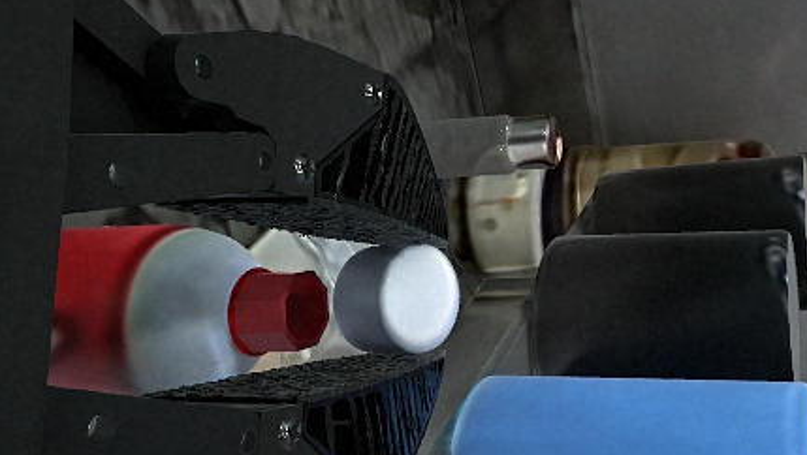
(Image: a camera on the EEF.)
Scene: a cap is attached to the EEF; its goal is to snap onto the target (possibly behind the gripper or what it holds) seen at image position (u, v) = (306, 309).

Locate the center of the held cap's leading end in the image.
(373, 299)
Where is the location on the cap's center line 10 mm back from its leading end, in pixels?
(407, 298)
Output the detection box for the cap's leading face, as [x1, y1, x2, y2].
[329, 246, 412, 353]
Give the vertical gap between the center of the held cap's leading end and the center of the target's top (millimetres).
15.8
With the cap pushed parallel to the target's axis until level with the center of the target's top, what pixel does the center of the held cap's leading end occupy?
(306, 301)
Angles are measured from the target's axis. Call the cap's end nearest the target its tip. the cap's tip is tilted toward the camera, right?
no
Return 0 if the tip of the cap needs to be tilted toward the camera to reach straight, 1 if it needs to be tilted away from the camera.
0
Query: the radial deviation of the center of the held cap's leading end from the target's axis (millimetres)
1.7
